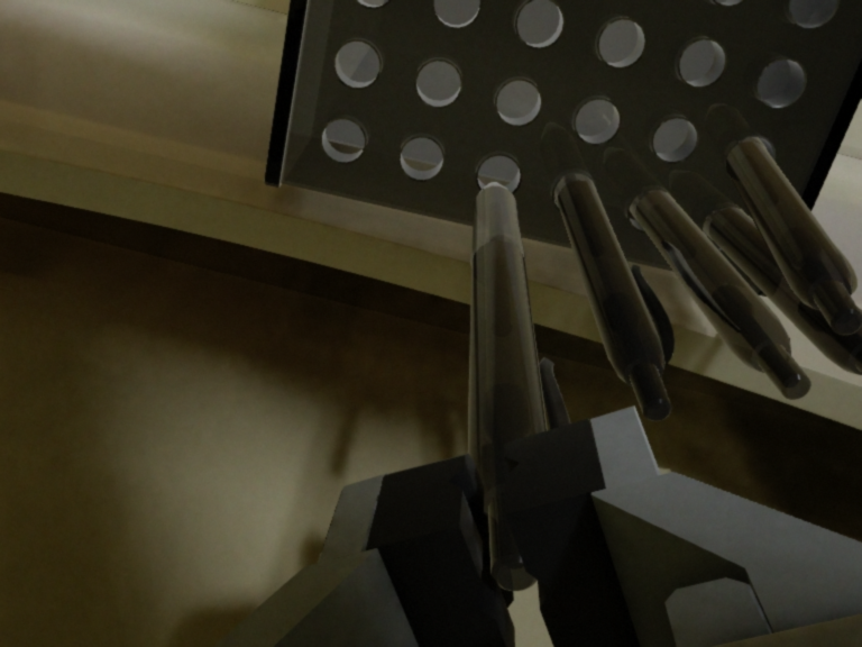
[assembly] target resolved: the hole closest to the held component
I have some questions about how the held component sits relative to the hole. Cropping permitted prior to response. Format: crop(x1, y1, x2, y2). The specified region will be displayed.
crop(440, 130, 560, 250)
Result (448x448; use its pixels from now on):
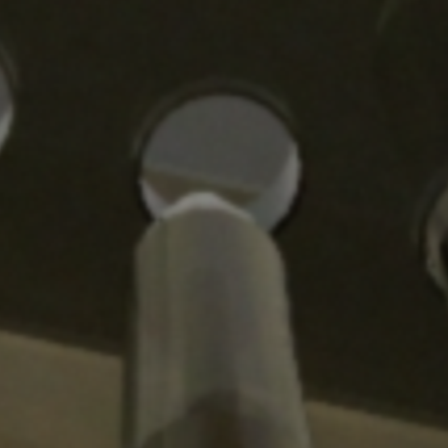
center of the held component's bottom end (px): (201,215)
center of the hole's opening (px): (220,173)
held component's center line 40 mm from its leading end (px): (212,409)
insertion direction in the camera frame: [0.03, -0.44, 0.90]
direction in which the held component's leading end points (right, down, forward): [0.05, -0.43, 0.90]
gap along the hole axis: 0.20 cm
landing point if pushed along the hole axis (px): (200,206)
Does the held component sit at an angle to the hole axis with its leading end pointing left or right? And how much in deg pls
right, 1°
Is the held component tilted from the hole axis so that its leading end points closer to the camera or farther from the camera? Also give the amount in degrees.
farther, 1°
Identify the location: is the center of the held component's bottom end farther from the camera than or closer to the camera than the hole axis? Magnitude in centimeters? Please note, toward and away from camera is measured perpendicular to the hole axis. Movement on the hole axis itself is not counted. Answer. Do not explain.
farther, 0.21 cm
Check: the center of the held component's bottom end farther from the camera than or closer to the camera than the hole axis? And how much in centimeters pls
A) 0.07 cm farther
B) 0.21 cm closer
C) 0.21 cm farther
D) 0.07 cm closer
C
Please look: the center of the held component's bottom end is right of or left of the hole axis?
left
